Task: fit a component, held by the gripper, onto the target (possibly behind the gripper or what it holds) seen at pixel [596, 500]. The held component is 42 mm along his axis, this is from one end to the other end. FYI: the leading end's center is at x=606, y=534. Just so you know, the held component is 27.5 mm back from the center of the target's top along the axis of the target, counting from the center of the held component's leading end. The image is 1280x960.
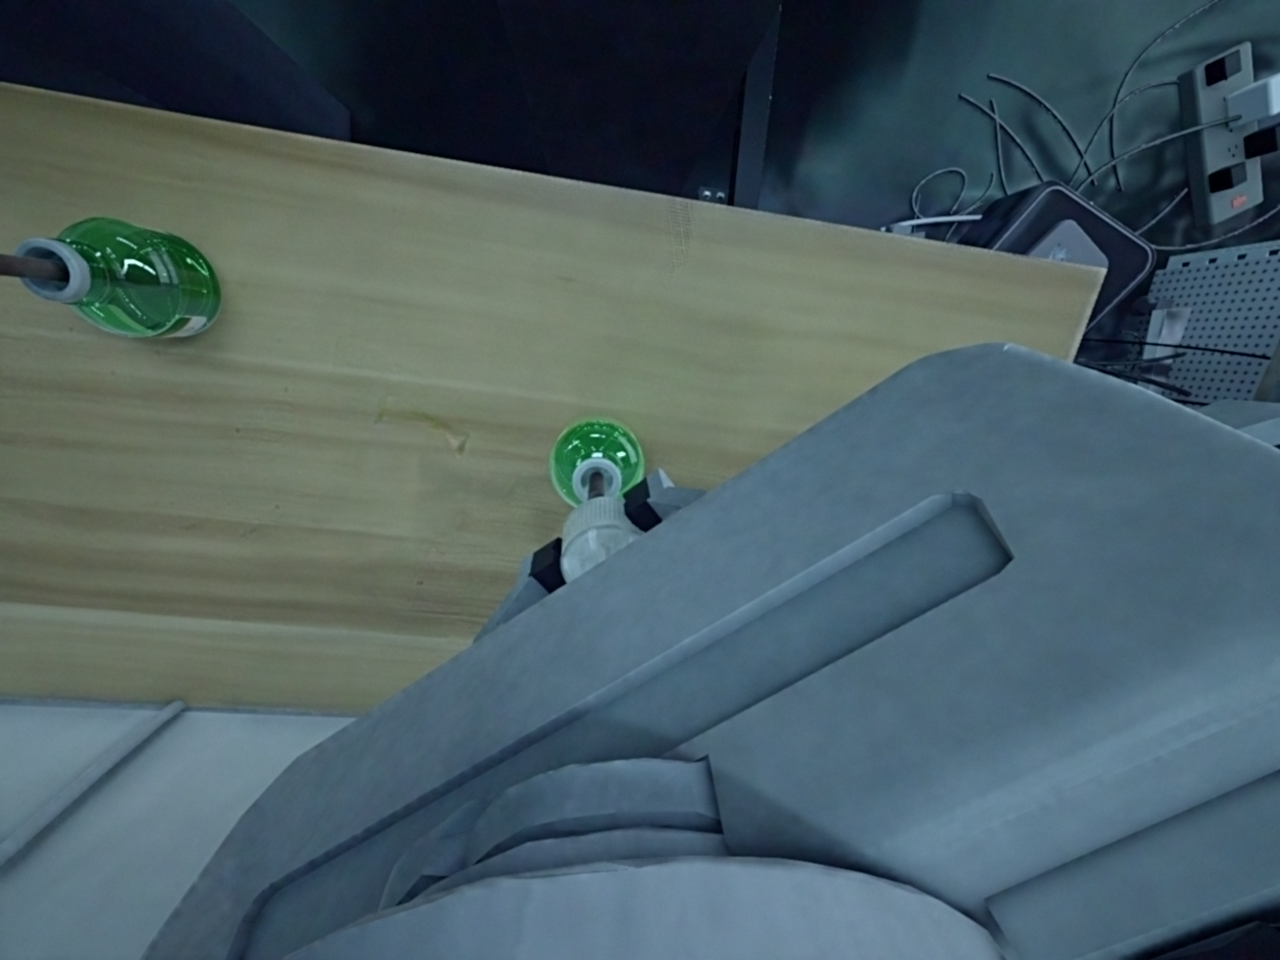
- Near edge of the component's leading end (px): x=607, y=495
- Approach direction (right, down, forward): [-0.08, -0.27, 0.96]
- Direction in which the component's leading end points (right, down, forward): [-0.08, -0.42, 0.91]
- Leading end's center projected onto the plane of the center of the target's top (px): x=605, y=507
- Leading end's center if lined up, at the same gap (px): x=595, y=526
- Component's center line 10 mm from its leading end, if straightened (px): x=607, y=546
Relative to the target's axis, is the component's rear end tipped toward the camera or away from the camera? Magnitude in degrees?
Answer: Away, 9°
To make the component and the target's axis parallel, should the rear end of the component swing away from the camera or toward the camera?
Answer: Toward
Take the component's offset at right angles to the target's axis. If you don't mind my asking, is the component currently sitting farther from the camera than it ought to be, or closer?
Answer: farther
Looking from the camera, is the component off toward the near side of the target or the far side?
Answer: Far side
